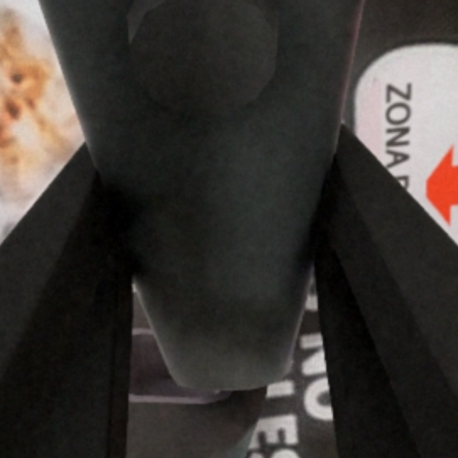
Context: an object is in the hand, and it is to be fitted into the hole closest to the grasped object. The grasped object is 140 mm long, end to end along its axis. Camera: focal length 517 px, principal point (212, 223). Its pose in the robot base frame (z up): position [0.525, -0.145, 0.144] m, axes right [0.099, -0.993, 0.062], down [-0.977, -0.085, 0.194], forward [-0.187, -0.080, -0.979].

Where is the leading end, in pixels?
(229, 368)

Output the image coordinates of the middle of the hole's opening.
(169, 364)

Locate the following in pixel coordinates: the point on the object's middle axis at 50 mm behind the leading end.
(221, 237)

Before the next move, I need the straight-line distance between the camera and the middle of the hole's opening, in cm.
12.4 cm

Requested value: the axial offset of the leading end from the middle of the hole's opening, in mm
4.9 mm

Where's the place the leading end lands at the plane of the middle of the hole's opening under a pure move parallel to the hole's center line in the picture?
(226, 379)

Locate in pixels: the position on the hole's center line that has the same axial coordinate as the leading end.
(170, 352)

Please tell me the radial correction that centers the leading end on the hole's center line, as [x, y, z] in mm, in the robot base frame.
[1.5, 13.4, -2.8]

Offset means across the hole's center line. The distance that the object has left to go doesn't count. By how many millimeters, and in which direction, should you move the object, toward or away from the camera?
1.6 mm away from the camera

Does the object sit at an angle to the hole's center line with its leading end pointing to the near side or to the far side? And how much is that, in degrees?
far side, 10°

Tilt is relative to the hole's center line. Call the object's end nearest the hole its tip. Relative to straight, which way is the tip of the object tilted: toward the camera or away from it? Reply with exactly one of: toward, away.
away

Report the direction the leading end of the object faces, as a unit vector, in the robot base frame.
[-0.73, -0.16, -0.66]

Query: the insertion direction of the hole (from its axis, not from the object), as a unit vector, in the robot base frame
[-0.84, -0.01, -0.54]

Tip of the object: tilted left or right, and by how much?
Right by 7°

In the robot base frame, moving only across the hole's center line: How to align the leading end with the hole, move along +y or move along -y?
+y
